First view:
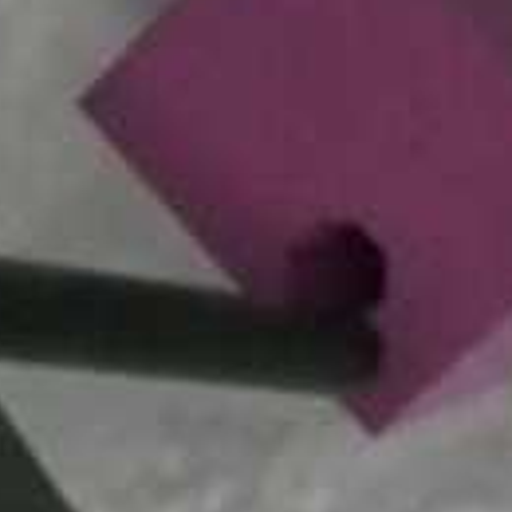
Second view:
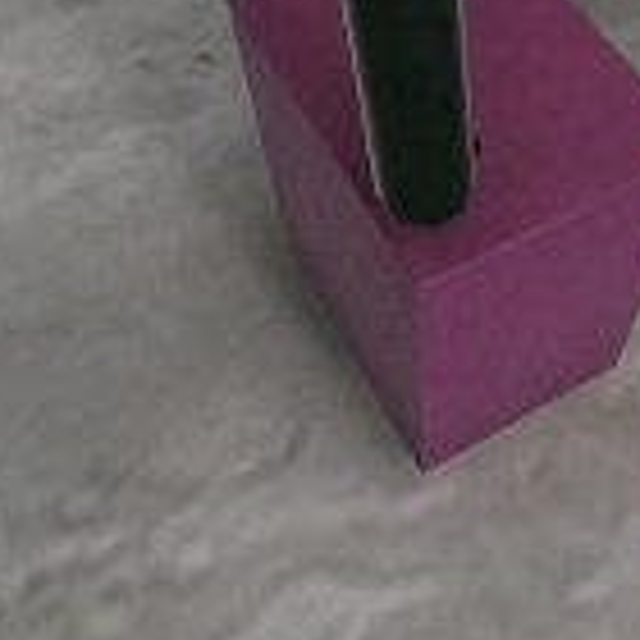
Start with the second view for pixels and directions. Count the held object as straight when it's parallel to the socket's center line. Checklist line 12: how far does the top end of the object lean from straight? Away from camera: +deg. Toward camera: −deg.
13°

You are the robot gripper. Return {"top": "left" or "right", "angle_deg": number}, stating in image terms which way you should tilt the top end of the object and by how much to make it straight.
{"top": "right", "angle_deg": 6}

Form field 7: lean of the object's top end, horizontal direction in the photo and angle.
Left, 6°

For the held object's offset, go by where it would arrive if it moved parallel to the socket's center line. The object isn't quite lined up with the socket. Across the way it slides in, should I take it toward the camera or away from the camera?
away
